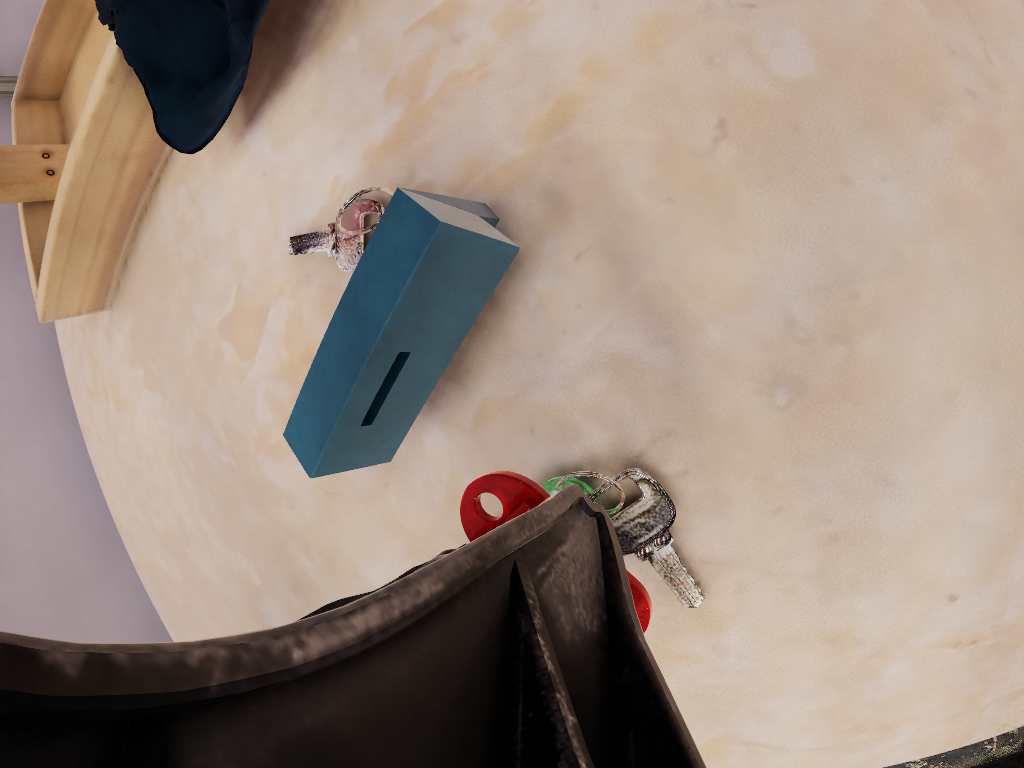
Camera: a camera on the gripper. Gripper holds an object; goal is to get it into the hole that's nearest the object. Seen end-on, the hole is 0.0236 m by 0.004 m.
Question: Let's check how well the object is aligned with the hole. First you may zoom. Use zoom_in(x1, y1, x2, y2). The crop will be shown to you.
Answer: zoom_in(290, 250, 590, 550)
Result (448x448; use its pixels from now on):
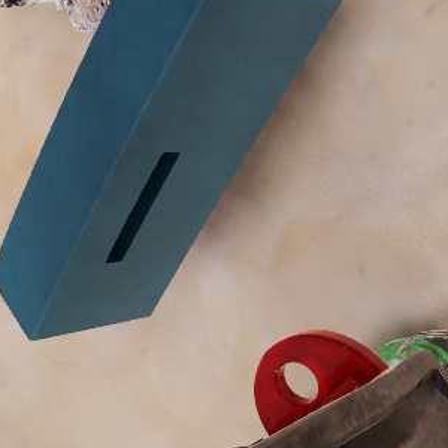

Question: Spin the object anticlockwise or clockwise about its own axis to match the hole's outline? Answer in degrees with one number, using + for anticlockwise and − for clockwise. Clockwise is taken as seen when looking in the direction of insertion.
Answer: -2

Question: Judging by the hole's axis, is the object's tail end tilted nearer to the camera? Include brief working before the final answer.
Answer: Leading end at (269, 348)
10 mm back along its center line: (319, 399)
If it were straight, that would be at (315, 400)
The difference has a component of 3.2 px further from the camera
At about 1.59 px/mm, that's 3.2 / 1.59 = 2.0 mm
Its tail end leans asin(2.0 / 10) = 12° that way, so its leading end points nearer to the camera
Final answer: No

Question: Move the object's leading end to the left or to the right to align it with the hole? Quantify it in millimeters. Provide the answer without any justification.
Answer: 1.2 mm left

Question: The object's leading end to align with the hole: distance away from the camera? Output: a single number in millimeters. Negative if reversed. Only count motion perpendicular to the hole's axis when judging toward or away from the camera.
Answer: 2.4

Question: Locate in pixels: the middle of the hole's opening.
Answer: (140, 209)

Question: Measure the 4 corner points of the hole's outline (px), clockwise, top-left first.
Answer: (163, 152), (181, 152), (121, 261), (104, 263)

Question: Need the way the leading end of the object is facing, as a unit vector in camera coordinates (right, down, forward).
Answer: [-0.71, -0.68, 0.19]

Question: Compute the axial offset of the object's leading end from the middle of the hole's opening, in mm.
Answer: 32.8

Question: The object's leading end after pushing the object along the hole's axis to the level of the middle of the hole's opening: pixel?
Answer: (141, 199)

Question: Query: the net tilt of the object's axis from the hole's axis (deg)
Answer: 12
